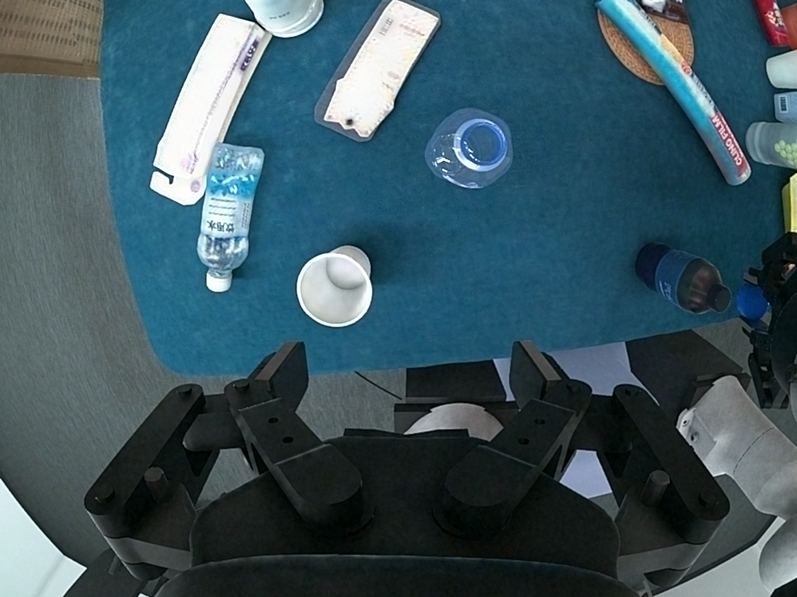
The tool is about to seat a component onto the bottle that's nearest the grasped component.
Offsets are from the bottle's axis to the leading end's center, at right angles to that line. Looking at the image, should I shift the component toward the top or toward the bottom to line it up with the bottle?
Shift it toward the bottom of the image.

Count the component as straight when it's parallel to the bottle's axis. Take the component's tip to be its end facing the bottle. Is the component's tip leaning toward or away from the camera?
It's leaning away from the camera.

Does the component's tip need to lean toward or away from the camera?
It needs to lean toward the camera.
